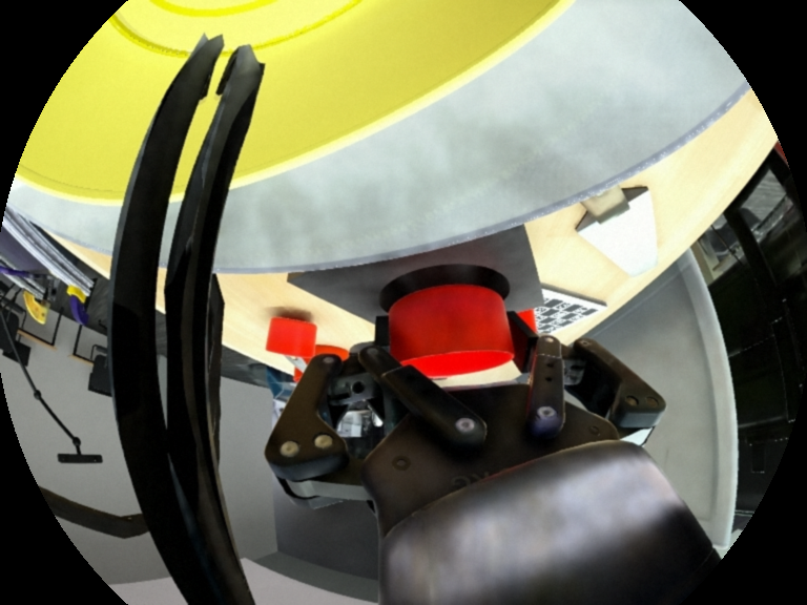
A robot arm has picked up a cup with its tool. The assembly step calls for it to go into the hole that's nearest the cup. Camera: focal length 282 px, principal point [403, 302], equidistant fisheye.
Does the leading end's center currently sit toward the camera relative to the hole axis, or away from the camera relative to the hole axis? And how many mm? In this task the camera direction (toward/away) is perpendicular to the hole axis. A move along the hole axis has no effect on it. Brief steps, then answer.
Leading end at [445, 309], hole at [444, 299]
Gap along the axis ≈ 2.2 mm
Pushed straight in, it lands at [445, 306]
Its miss has a component of 6.6 px away from the camera
Scale that way ≈ 0.68 px/mm
Offset = 6.6 / 0.68 = 9.7 mm
Answer: Away, 9.7 mm
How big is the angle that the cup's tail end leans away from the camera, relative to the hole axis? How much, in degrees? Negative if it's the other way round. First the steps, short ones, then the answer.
If it were straight, the cup would be seen about 67° from end-on
It's seen about 68° from end-on
Its tail end leans 68 - 67 = 1° away from the camera, so its leading end points toward the camera
Answer: 1
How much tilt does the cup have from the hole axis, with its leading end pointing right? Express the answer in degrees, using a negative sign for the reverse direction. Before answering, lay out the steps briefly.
Leading end at [445, 309]
30 mm back along its center line: [451, 357]
If it were straight, that would be at [450, 357]
The difference has a component of 0.6 px right
At about 1.74 px/mm, that's 0.6 / 1.74 = 0.3 mm
Its tail end leans asin(0.3 / 30) = 1° that way, so its leading end points left
Answer: -1
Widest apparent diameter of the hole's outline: 132 px
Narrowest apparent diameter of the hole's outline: 57 px
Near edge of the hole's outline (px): [440, 264]
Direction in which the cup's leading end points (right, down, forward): [-0.05, -0.91, 0.41]
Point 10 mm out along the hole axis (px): [446, 315]
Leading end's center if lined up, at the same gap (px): [445, 302]
